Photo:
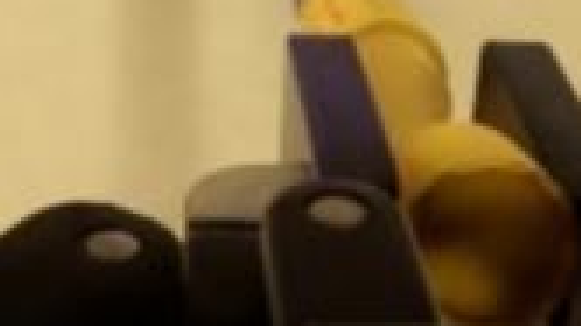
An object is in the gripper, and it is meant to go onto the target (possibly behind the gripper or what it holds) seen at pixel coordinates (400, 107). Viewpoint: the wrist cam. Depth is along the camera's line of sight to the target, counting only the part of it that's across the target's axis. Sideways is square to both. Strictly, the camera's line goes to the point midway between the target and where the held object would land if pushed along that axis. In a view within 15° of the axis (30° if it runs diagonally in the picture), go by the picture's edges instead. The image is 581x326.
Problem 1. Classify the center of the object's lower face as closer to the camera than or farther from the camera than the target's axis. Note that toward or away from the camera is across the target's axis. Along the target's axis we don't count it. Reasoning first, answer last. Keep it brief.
Leading end at (455, 202), target at (400, 107)
Gap along the axis ≈ 28.7 mm
Pushed straight on, it lands at (411, 122)
Its miss has a component of 18.5 px farther from the camera
Scale that way ≈ 8.76 px/mm
Offset = 18.5 / 8.76 = 2.1 mm
Final answer: Farther
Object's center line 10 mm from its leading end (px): (478, 231)
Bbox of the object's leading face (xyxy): [373, 120, 537, 282]
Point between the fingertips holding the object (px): (407, 121)
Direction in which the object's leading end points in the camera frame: [-0.01, -0.09, 1.00]
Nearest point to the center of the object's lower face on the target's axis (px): (442, 184)
